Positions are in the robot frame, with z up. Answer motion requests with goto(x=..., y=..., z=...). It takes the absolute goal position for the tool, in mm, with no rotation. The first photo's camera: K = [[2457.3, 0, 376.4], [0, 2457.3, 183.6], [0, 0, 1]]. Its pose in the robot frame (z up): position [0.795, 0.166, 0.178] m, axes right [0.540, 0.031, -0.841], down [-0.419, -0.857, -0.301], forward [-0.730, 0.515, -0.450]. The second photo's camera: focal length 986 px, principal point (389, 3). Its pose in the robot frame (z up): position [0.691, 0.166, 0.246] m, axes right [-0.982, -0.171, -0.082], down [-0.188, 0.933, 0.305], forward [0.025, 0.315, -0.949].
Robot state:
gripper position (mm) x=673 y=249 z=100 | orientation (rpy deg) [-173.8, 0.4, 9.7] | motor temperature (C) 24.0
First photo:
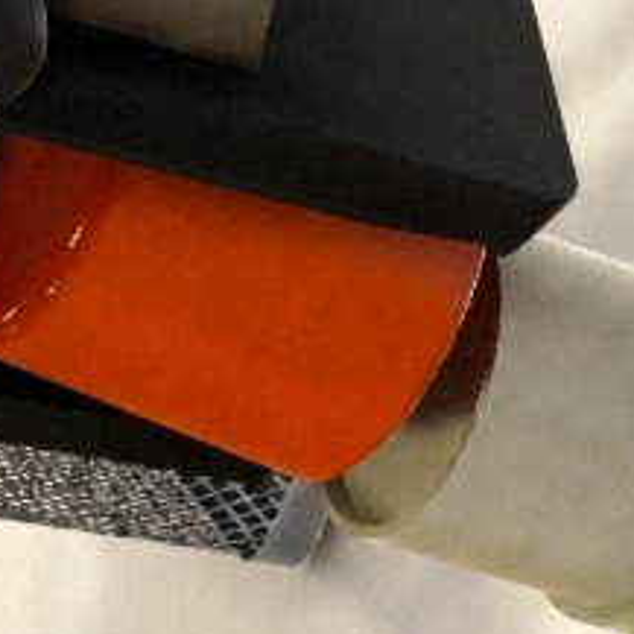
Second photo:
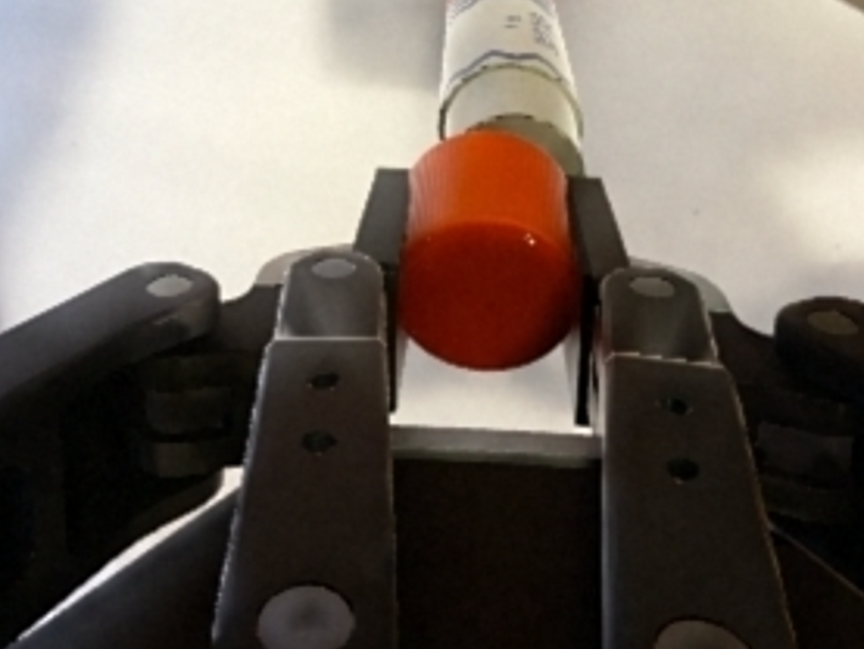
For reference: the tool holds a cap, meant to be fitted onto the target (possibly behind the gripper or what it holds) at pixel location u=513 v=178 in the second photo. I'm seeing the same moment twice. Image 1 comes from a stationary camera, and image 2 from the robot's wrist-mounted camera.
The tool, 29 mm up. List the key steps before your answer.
Now at x=673 y=249 z=100
Move by x=0 y=0 z=29
x: 673 + 0 = 673
y: 249 + 0 = 249
z: 100 + 29 = 129
Answer: goto(x=673, y=249, z=129)

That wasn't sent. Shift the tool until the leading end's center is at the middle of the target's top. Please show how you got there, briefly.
Now at x=673 y=249 z=100
Move by x=-4 y=-3 z=-5
x: 673 - 4 = 669
y: 249 - 3 = 246
z: 100 - 5 = 95
Answer: goto(x=669, y=246, z=95)
